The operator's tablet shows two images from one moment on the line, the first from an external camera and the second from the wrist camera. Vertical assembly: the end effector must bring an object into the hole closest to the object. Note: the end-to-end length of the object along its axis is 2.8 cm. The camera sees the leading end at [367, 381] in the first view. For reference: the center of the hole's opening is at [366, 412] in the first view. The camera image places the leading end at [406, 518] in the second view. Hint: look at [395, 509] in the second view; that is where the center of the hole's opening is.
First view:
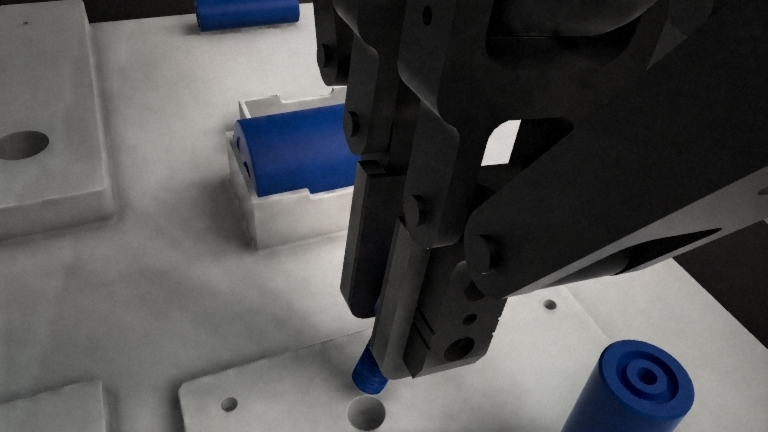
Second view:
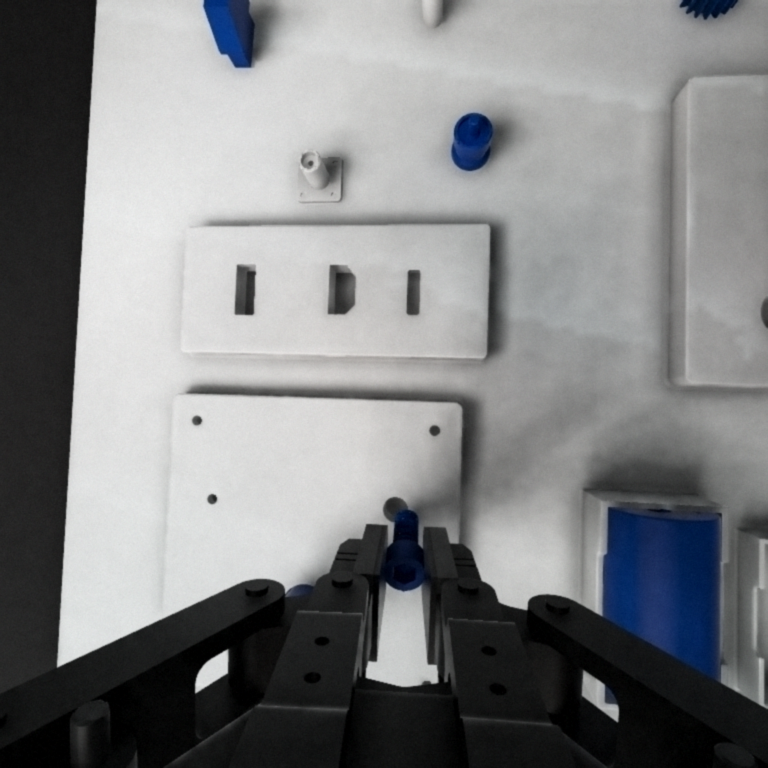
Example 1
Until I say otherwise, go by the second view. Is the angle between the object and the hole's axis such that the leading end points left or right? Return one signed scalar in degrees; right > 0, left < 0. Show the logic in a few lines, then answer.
Leading end at [406, 518]
20 mm back along its center line: [405, 556]
If it were straight, that would be at [402, 533]
The difference has a component of 2.2 px right
At about 3.22 px/mm, that's 2.2 / 3.22 = 0.7 mm
Its back end leans asin(0.7 / 20) = 2° that way, so its leading end points left
So: -2
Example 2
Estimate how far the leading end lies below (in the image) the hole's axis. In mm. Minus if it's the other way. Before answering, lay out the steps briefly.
Leading end at [406, 518], hole at [395, 509]
Gap along the axis ≈ 5.5 mm
Pushed straight in, it lands at [407, 515]
Its miss has a component of 5.3 px toward the bottom of the picture
Scale that way ≈ 2.8 px/mm
Offset = 5.3 / 2.8 = 1.9 mm
So: +1.9
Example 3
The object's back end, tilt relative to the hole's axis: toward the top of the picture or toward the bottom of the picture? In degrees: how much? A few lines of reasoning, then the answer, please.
Leading end at [406, 518]
20 mm back along its center line: [405, 556]
If it were straight, that would be at [402, 533]
The difference has a component of 23.8 px toward the bottom of the picture
At about 3.27 px/mm, that's 23.8 / 3.27 = 7.3 mm
Its back end leans asin(7.3 / 20) = 21° that way, so its leading end points toward the top of the picture
So: 21° down
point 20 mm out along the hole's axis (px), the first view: [370, 362]
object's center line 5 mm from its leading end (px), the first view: [375, 366]
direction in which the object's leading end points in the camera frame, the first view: [-0.38, 0.80, 0.46]
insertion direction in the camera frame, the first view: [-0.07, 0.75, 0.66]
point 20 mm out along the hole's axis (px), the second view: [390, 522]
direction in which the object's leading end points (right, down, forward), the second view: [0.07, -0.32, 0.94]
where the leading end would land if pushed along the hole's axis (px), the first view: [366, 394]
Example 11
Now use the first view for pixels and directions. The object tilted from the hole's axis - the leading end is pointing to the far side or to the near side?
near side
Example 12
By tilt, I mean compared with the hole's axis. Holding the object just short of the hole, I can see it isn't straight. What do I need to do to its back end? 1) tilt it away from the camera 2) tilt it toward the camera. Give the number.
2
